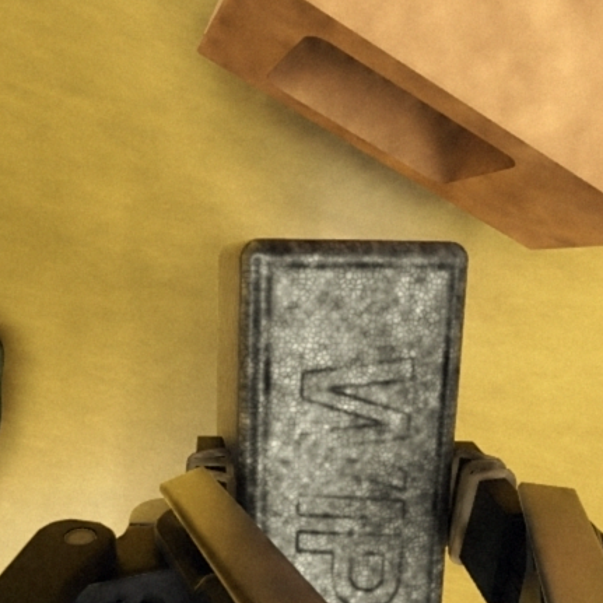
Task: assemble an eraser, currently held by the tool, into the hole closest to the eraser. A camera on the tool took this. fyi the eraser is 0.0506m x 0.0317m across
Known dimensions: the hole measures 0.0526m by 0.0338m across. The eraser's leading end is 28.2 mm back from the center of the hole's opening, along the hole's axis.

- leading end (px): (337, 240)
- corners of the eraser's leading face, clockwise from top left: (220, 240), (247, 236), (469, 239), (408, 243)
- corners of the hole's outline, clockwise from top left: (309, 29), (523, 165), (441, 185), (262, 78)
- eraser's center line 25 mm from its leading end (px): (333, 351)
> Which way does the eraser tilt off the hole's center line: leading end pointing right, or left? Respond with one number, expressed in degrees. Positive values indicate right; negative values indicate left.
-24
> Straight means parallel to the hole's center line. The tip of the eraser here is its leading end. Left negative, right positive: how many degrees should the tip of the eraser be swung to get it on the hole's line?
24°
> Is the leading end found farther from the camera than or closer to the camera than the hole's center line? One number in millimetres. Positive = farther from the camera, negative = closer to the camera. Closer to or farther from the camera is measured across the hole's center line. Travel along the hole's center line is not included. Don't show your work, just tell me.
0
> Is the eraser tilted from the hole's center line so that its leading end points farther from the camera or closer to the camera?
closer
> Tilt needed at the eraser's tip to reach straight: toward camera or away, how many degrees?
Away, 9°
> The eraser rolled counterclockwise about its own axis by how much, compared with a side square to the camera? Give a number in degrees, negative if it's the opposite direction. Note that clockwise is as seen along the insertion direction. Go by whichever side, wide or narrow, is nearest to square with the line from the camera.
-20
